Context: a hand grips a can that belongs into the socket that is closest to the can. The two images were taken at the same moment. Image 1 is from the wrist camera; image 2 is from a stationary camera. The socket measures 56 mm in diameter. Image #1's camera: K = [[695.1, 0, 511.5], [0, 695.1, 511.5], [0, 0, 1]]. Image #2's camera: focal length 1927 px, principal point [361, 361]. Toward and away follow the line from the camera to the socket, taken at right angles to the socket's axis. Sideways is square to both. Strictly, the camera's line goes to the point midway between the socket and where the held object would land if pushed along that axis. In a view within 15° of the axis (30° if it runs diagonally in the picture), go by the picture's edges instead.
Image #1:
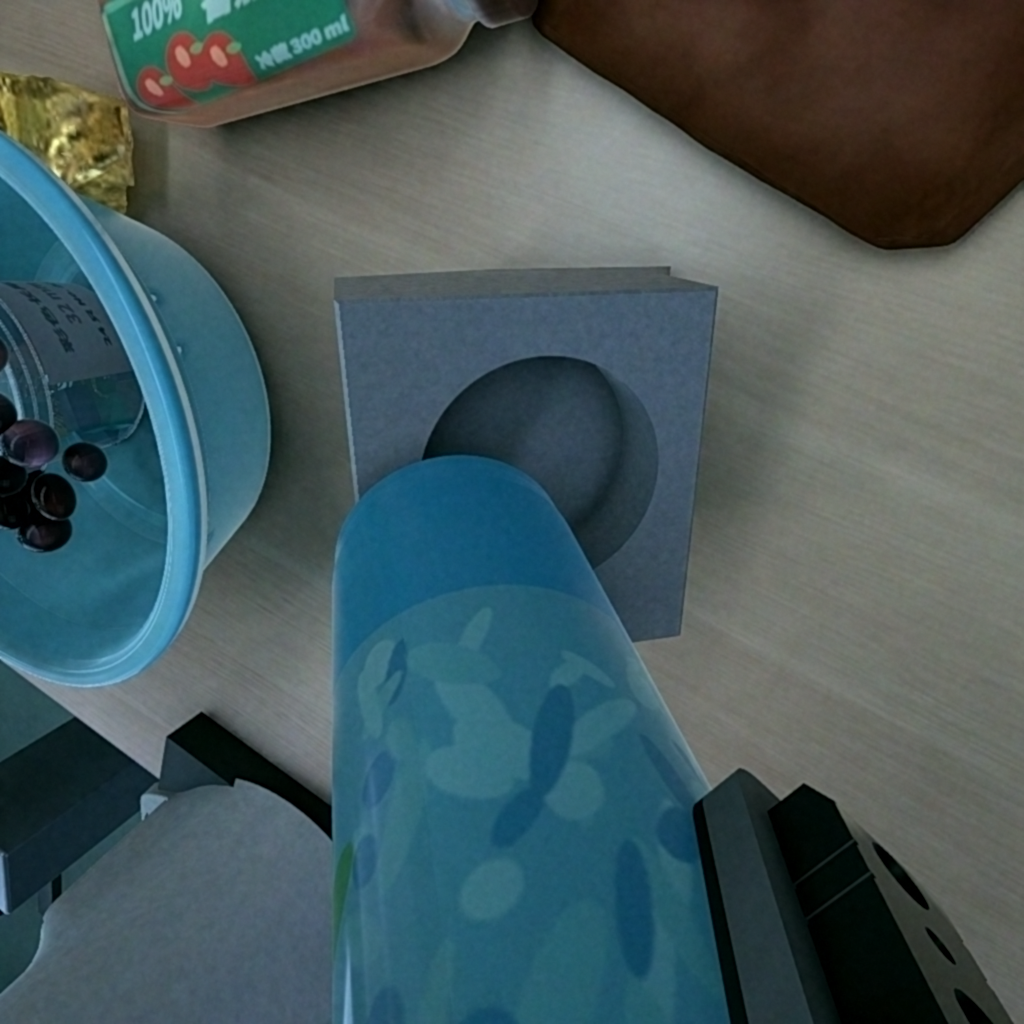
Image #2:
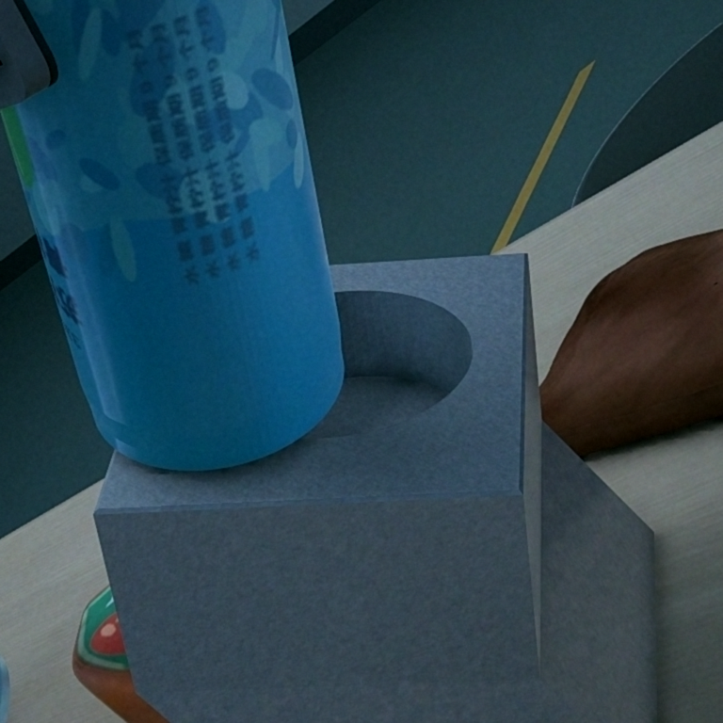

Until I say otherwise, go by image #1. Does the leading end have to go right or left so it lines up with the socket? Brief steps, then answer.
Leading end at [452, 557], socket at [543, 479]
Gap along the axis ≈ 5.0 mm
Pushed straight in, it lands at [449, 547]
Its miss has a component of 114.3 px left
Scale that way ≈ 4.39 px/mm
Offset = 114.3 / 4.39 = 26.0 mm
So: Right

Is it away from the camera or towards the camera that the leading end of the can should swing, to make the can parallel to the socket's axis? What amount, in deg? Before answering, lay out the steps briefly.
If it were straight, the can would be seen about 29° from end-on
It's seen about 35° from end-on
Its tail end leans 35 - 29 = 6° away from the camera, so its leading end points towards the camera
So: Away, 6°

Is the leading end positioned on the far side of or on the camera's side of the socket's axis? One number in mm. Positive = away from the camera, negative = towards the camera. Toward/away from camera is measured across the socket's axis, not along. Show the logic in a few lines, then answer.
Image #1: leading end at [452, 557], socket at [543, 479]
Image #2: leading end at [218, 384], socket at [337, 360]
Let g be the gap along the axis, d the offset away from image #1's camera, and s the offset to the right in image #1
s ≈ -26.1 mm
In image #1 it looks 1.8 mm out along the axis: 0.44 g + 0.88 d + 0.17 s = 1.8
In image #2 it looks -1.4 mm out along the axis: 0.85 g - 0.51 d + 0.13 s = -1.4
Solving: g = 5.1 mm, d = 4.6 mm
So: 4.6

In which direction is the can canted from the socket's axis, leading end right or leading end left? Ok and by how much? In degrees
Right, 3°
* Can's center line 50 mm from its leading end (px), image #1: [497, 729]
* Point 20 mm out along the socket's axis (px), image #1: [569, 515]
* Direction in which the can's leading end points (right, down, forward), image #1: [-0.22, -0.51, 0.84]
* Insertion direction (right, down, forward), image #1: [-0.22, -0.40, 0.89]
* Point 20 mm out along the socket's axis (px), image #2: [324, 276]
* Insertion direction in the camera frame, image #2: [0.12, 0.84, 0.53]
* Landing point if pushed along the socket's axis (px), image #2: [222, 405]

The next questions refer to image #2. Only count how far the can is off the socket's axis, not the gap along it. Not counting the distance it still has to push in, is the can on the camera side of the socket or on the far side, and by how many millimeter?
On the camera side, 9.8 mm.

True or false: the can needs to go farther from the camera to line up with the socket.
True

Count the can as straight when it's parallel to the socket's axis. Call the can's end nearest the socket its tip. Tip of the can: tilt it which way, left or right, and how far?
2° to the left

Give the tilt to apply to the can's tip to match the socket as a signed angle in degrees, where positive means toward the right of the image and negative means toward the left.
-2°

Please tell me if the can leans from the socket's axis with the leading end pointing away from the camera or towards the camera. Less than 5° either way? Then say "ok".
Away

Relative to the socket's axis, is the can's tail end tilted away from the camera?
No
